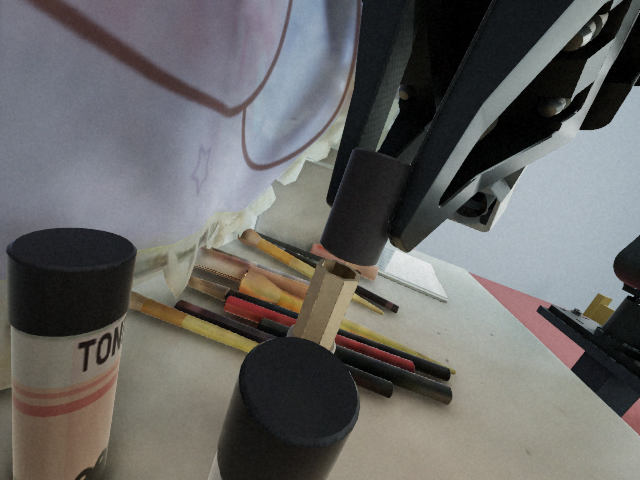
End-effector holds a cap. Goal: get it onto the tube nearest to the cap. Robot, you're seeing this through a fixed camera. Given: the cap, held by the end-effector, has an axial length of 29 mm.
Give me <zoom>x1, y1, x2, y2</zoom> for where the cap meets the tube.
<zoom>300, 160, 490, 350</zoom>
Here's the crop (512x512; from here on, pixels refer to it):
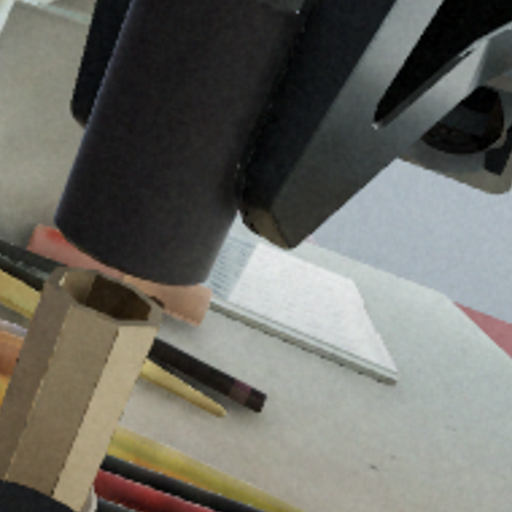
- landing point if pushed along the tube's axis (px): (112,291)
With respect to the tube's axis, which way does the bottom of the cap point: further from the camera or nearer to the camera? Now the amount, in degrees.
nearer, 0.7 degrees
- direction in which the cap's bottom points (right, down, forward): [-0.33, 0.91, 0.27]
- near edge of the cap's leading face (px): (119,274)
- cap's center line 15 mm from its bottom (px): (178,125)
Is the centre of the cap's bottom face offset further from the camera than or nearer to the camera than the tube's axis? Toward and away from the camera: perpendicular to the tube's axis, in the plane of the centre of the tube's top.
further
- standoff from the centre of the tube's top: 5.4 mm
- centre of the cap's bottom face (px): (129,250)
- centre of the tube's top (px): (106,295)
